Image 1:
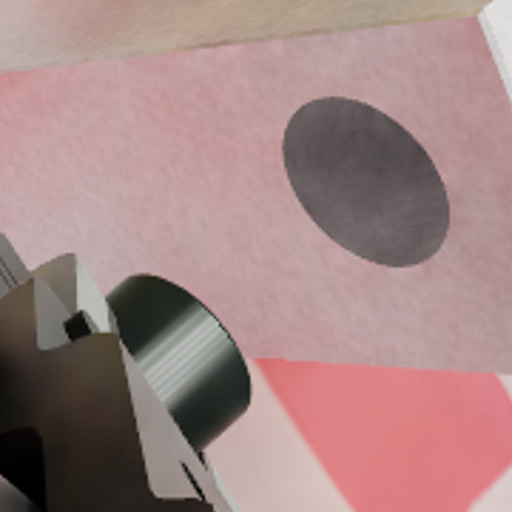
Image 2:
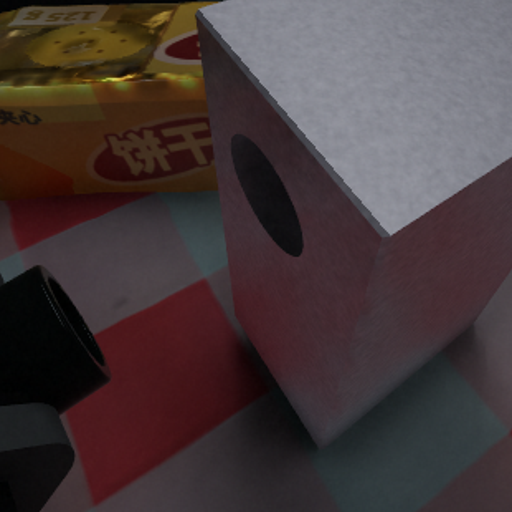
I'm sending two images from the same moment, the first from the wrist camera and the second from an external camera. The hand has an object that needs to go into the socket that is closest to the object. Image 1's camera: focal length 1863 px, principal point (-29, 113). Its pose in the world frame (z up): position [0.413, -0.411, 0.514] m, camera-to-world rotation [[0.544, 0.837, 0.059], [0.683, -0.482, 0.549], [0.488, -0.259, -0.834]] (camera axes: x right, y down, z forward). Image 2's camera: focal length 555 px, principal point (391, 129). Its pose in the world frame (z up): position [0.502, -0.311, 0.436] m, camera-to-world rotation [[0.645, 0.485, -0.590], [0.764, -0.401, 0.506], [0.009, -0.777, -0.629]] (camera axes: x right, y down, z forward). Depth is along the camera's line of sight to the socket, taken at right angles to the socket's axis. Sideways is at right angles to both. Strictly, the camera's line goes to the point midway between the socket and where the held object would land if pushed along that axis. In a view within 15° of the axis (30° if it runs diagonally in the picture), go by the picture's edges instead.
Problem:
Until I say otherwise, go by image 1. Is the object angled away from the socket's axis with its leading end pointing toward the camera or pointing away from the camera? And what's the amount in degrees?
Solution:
Toward, 4 deg

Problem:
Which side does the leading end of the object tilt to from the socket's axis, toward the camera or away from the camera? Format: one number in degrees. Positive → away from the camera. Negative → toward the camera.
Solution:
-4

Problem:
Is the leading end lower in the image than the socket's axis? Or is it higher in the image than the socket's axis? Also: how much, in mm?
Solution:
Lower, 0.2 mm

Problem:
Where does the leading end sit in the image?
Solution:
(184, 345)

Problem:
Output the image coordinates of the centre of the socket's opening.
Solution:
(363, 183)

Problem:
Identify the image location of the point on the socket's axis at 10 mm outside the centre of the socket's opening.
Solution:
(303, 236)

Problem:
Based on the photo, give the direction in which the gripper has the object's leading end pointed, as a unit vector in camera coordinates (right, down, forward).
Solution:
[0.70, -0.52, 0.48]

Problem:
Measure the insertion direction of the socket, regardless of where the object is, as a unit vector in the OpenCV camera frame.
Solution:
[0.68, -0.48, 0.55]

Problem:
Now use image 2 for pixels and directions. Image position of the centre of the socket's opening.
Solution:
(265, 196)

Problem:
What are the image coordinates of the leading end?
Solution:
(77, 321)

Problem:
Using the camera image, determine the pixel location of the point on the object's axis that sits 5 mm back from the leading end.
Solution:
(32, 349)

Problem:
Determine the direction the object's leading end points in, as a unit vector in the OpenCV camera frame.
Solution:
[0.75, -0.47, 0.47]

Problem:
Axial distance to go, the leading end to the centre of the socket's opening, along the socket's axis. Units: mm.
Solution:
26.3 mm

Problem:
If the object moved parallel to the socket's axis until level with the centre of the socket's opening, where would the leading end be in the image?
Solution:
(271, 214)

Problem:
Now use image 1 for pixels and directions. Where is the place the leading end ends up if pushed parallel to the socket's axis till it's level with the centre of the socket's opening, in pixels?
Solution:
(349, 198)
